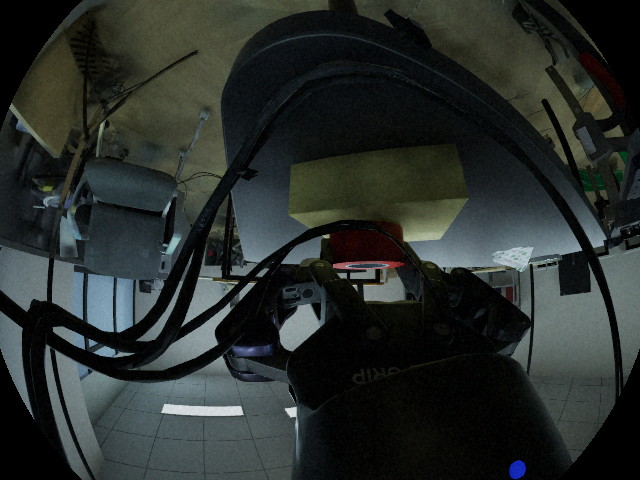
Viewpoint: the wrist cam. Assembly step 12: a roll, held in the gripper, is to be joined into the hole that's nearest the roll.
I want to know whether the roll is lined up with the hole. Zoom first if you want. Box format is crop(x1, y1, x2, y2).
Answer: crop(280, 170, 440, 330)
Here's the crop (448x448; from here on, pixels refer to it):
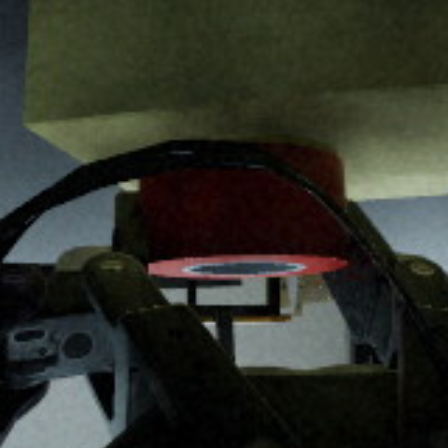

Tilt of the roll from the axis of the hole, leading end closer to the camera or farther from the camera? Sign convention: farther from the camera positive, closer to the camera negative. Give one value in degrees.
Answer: 0.5

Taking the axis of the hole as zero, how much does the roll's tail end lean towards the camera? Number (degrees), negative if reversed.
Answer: 0.5

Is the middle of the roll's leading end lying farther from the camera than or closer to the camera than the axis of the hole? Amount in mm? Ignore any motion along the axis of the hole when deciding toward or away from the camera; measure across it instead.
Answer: Hard to tell from this view: somewhere between 9.0 mm closer and 4.0 mm farther. A closer look or another angle would help.
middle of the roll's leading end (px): (241, 171)
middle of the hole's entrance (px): (236, 164)
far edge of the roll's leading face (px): (241, 193)
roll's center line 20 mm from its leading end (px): (243, 251)
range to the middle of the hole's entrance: 16.7 cm
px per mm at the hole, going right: 3.9
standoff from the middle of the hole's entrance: 2.7 mm
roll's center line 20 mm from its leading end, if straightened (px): (243, 251)
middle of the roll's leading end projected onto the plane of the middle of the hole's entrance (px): (240, 160)
